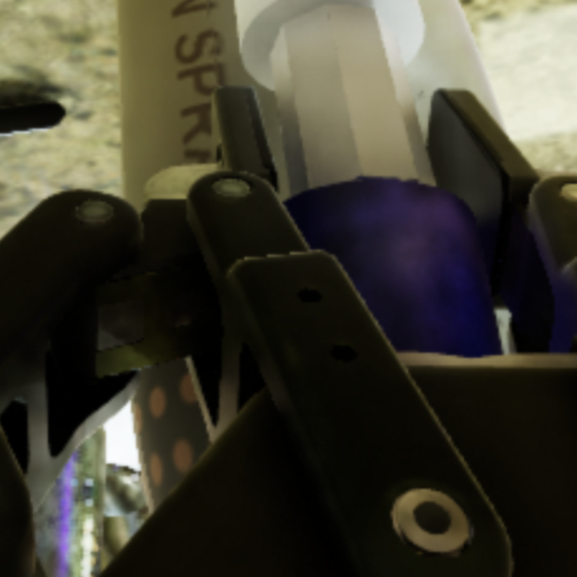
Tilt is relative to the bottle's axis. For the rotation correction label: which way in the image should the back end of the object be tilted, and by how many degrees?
Right, 3°
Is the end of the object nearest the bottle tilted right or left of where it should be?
right
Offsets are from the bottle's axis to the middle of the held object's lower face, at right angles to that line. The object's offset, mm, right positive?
-1 mm
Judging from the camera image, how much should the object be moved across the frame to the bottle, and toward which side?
1 mm toward the right
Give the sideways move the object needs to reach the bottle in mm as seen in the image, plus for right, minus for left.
+1 mm
